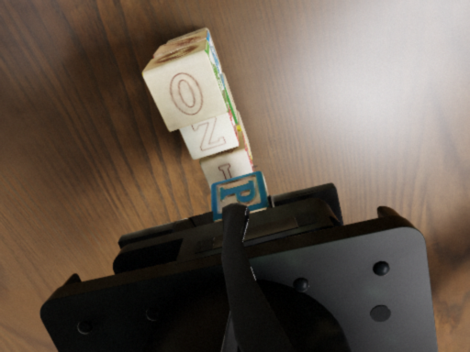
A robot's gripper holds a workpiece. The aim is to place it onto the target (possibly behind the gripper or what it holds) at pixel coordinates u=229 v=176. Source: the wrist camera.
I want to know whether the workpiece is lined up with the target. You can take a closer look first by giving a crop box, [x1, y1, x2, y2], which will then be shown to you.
[170, 80, 320, 230]
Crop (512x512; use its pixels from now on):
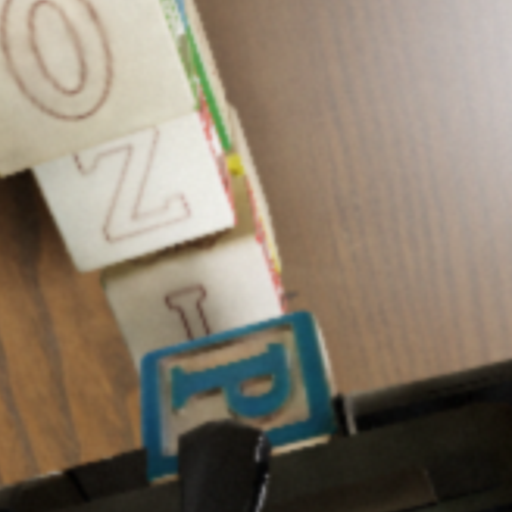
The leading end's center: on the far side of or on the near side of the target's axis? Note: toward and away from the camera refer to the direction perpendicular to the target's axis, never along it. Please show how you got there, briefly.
Leading end at (248, 393), target at (203, 328)
Gap along the axis ≈ 19.7 mm
Pushed straight on, it lands at (240, 333)
Its miss has a component of 9.0 px to the far side
Scale that way ≈ 4.59 px/mm
Offset = 9.0 / 4.59 = 2.0 mm
So: Far side
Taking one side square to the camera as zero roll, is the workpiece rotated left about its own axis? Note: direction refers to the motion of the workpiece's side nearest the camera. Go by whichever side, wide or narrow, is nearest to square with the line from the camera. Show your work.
Across its leading end, its midline runs from (167, 414) to (331, 371)
Square to the camera, that would run from (164, 404) to (333, 381)
So it's rolled about 10° left
So: Yes
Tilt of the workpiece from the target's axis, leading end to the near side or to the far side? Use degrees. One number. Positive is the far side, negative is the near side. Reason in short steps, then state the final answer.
If it were straight, the workpiece would be seen about 35° from end-on
It's seen about 43° from end-on
Its tail end leans 43 - 35 = 8° to the far side, so its leading end points to the near side
So: -8
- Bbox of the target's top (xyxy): [99, 238, 300, 410]
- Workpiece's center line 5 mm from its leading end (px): (251, 413)
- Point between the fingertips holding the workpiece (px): (262, 456)
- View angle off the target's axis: 31°
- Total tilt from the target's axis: 8°
